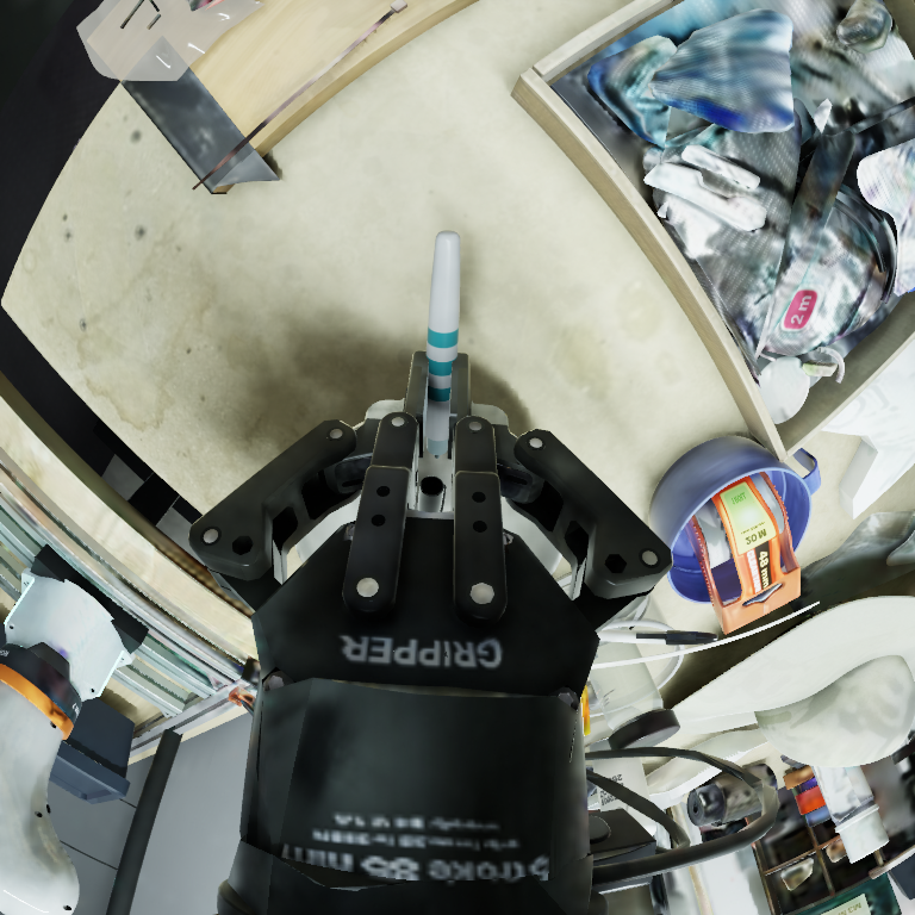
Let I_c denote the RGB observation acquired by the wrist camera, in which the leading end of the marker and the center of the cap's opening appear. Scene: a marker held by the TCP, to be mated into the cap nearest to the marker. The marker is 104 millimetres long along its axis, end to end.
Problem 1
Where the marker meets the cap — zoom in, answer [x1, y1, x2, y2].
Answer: [370, 390, 510, 530]
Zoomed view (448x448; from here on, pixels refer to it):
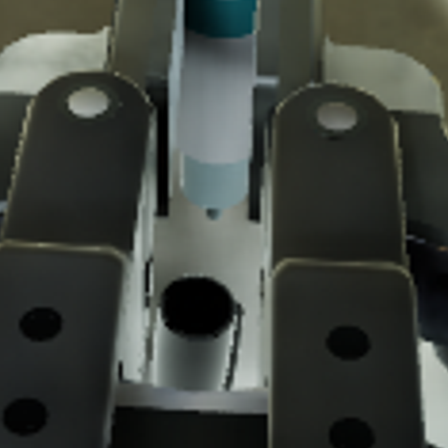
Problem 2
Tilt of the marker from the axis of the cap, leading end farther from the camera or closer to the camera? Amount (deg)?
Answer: closer, 9°
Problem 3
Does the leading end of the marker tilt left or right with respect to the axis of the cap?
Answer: right
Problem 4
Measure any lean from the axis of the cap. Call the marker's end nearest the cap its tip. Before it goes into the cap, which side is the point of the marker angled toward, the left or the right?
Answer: It's angled toward the right.
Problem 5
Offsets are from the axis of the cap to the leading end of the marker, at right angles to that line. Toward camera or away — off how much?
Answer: 3 mm toward the camera.
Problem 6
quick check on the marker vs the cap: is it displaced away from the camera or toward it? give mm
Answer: toward the camera, 3 mm
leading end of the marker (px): (213, 217)
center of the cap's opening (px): (197, 306)
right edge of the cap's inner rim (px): (231, 310)
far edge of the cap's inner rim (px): (201, 277)
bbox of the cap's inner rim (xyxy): [163, 277, 231, 336]
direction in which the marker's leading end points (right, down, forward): [-0.06, 0.68, 0.73]
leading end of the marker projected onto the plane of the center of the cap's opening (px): (199, 323)
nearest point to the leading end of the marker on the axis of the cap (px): (211, 199)
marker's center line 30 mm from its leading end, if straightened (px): (231, 84)
